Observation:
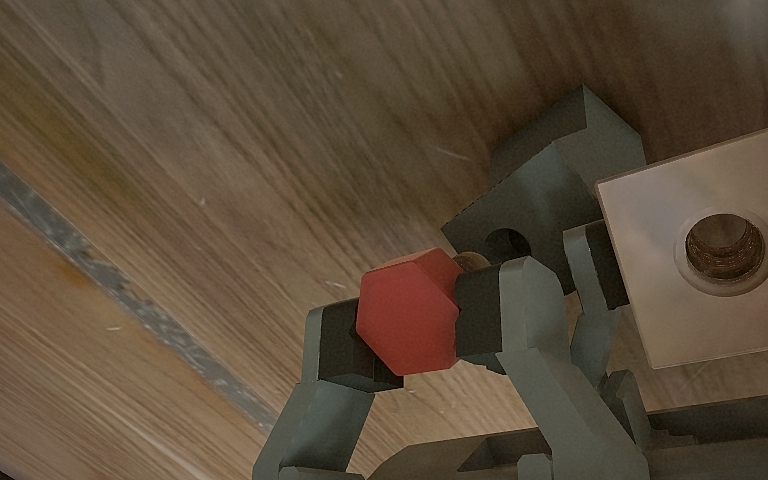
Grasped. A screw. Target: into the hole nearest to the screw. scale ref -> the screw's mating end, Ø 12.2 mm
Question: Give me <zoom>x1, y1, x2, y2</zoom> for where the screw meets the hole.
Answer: <zoom>330, 170, 560, 400</zoom>
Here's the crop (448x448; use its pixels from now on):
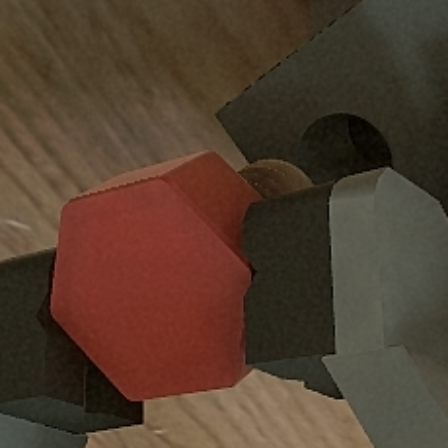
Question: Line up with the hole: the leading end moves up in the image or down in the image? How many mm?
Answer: up, 2.2 mm
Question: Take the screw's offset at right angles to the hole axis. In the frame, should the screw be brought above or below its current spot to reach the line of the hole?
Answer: Above
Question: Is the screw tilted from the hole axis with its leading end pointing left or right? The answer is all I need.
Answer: right
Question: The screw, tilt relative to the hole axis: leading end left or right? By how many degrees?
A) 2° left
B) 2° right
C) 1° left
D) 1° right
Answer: B
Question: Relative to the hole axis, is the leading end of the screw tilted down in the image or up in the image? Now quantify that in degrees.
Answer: 0°
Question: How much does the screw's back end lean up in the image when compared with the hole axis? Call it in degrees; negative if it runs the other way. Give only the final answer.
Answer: 0
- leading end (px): (278, 204)
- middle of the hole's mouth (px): (344, 161)
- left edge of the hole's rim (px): (297, 154)
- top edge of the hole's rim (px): (346, 113)
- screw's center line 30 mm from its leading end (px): (161, 283)
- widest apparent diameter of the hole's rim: 100 px
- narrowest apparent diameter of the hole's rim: 90 px
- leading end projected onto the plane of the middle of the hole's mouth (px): (320, 173)
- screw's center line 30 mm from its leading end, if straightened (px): (168, 285)
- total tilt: 2°
